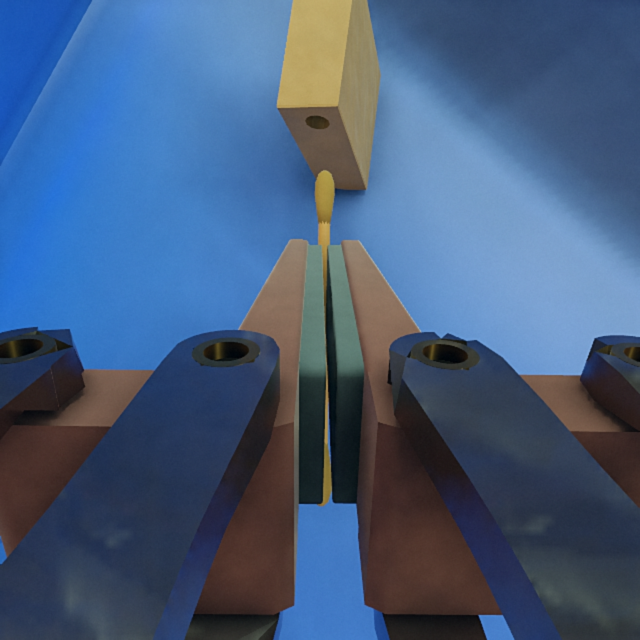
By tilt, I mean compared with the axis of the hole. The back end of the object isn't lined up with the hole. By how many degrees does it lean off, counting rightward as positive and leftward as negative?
+7°
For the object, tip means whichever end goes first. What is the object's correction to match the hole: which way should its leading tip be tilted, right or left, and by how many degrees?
Right, 7 degrees
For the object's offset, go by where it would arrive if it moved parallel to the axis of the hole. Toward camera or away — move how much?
1.8 mm away from the camera.
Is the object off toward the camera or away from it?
toward
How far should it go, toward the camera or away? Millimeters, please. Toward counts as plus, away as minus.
-1.8 mm
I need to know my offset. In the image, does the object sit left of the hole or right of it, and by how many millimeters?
Right of it, 3.5 mm
